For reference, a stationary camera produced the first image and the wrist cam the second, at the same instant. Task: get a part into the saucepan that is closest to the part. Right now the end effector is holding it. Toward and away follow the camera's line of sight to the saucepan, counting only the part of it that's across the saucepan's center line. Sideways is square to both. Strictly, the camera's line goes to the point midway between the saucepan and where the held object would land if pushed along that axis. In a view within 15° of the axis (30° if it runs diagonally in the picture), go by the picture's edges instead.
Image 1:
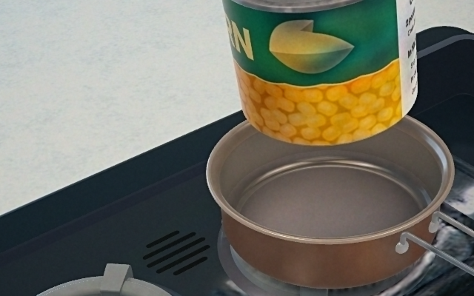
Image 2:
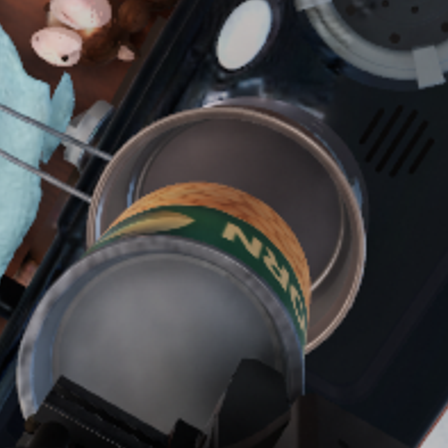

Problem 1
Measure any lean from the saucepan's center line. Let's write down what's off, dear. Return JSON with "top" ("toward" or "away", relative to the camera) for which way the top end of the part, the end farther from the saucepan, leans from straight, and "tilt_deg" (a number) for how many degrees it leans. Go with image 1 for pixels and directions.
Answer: {"top": "toward", "tilt_deg": 3}
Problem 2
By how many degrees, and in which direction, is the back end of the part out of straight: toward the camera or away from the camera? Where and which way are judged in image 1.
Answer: 3°, toward the camera
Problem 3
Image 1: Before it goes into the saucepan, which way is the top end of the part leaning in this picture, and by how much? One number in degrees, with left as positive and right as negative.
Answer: 4°
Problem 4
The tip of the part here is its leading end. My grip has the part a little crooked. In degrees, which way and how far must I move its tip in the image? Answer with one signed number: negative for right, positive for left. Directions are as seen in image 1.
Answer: 4°
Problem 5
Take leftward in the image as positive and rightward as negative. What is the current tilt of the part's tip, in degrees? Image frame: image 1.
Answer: -4°
